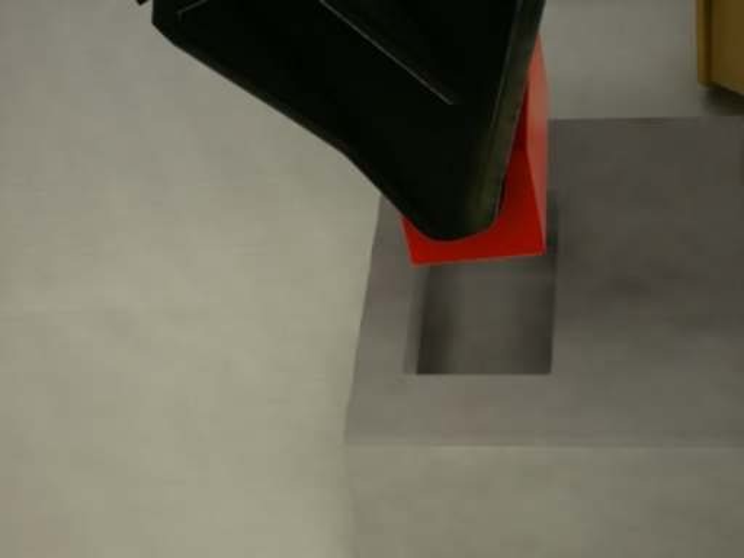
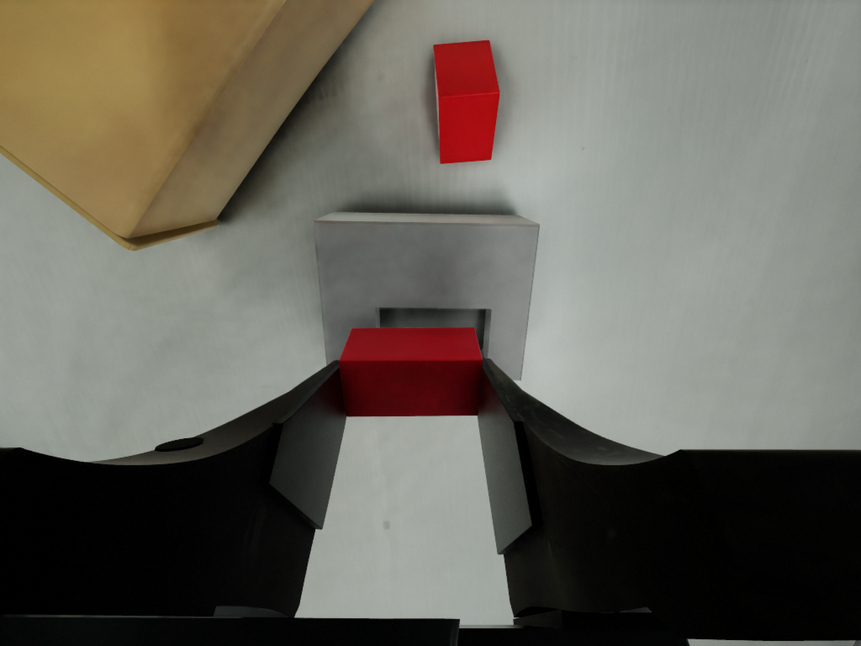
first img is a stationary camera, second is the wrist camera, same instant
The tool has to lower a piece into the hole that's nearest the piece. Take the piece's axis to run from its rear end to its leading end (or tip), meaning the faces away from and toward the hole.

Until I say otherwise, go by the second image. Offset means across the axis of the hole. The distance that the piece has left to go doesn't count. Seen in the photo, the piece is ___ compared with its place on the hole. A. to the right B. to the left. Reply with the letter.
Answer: B

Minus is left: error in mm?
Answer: -8.3 mm

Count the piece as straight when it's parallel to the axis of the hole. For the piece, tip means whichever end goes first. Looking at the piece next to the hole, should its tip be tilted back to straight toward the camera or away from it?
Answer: Its tip should be tilted back away from the camera.

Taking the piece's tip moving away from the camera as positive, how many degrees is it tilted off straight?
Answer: -5°

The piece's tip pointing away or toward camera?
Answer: toward
